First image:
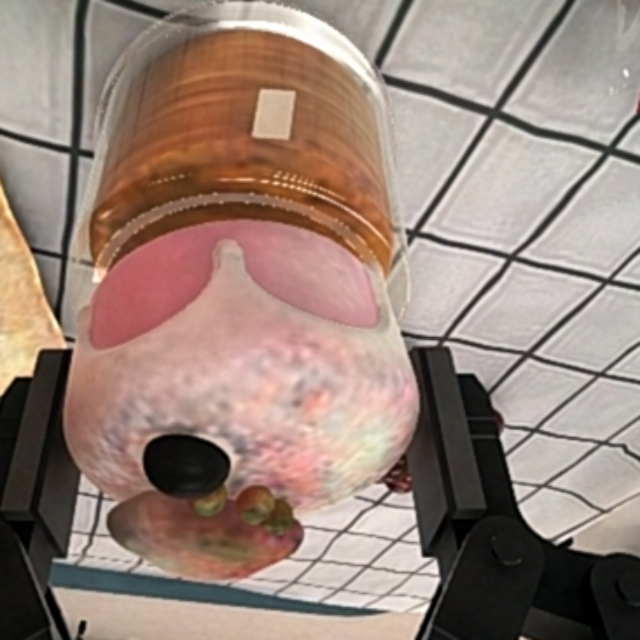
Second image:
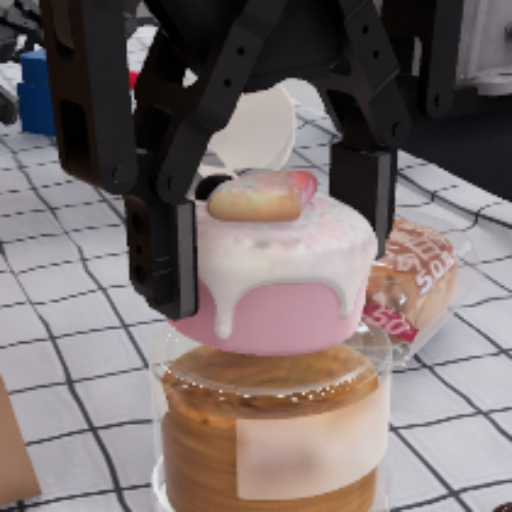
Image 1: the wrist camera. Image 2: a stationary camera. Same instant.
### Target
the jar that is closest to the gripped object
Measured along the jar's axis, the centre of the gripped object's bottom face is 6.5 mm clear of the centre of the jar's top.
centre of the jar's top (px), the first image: x=238, y=309
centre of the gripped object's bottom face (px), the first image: x=239, y=317
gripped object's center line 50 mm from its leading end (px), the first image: x=258, y=529
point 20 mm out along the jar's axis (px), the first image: x=235, y=378
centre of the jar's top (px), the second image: x=268, y=341
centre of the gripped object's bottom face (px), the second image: x=261, y=319
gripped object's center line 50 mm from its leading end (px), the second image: x=273, y=171
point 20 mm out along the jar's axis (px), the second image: x=267, y=286
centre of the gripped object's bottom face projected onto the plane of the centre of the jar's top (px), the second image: x=261, y=336
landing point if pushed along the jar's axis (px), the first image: x=240, y=296
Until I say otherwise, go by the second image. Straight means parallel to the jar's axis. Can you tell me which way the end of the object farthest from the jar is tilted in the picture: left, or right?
Right
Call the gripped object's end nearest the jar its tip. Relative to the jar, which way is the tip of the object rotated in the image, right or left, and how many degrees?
Left, 5 degrees
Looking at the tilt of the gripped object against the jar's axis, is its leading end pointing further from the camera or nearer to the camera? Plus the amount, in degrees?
nearer, 3°
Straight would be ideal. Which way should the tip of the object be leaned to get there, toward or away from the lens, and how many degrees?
Away from the lens, 3°
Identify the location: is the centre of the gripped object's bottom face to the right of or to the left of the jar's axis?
left
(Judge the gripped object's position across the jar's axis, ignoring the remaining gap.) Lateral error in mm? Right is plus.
-2.2 mm
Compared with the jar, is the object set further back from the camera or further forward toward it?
Further back
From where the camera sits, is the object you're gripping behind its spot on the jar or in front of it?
Behind
